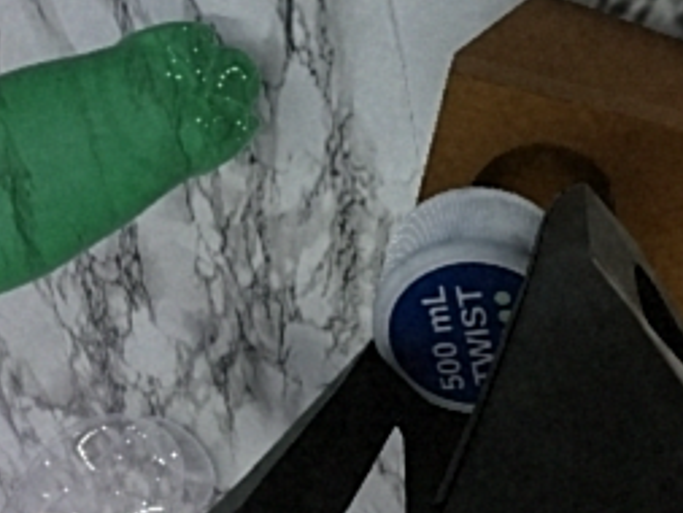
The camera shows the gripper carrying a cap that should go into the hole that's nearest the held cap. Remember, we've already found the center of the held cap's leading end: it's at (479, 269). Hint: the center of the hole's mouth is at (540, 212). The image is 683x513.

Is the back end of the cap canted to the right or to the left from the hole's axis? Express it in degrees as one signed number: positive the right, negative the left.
0
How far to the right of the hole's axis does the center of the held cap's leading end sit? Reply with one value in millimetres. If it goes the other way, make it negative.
-12
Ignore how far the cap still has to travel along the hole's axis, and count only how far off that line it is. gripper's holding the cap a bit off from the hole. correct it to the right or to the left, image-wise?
to the right
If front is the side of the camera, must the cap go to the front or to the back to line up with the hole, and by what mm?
To the back, 7 mm.
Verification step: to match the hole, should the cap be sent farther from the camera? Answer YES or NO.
YES
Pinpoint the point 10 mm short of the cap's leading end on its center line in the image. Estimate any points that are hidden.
(476, 310)
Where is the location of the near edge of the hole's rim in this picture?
(539, 143)
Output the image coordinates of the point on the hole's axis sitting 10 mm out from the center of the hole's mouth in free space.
(543, 238)
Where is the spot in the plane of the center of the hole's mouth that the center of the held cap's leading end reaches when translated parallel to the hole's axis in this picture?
(484, 183)
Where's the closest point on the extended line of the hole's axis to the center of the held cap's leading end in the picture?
(550, 306)
